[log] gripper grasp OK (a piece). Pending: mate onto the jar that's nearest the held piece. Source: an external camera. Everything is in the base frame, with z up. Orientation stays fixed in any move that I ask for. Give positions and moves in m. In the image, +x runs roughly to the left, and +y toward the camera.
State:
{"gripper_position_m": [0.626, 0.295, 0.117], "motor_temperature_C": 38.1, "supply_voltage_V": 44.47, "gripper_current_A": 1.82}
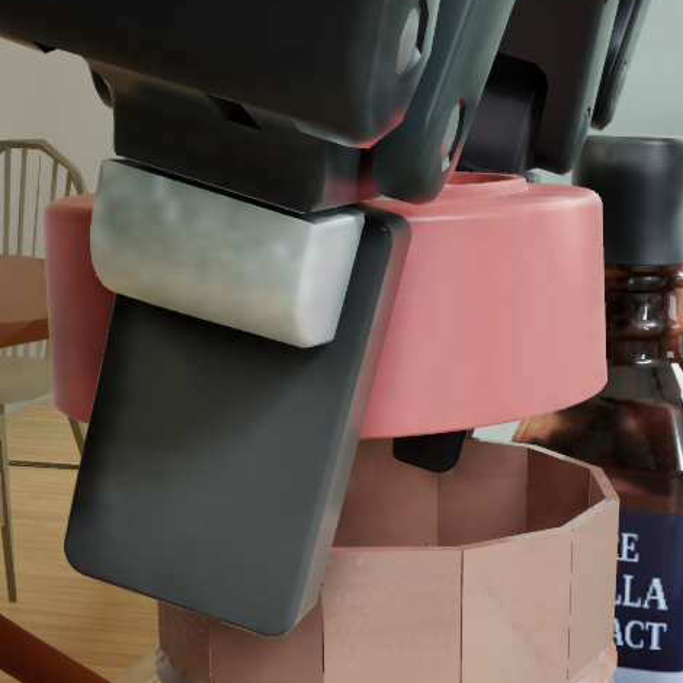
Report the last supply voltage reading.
44.47 V

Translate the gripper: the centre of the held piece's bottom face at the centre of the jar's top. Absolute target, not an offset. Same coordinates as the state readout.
[0.621, 0.292, 0.106]
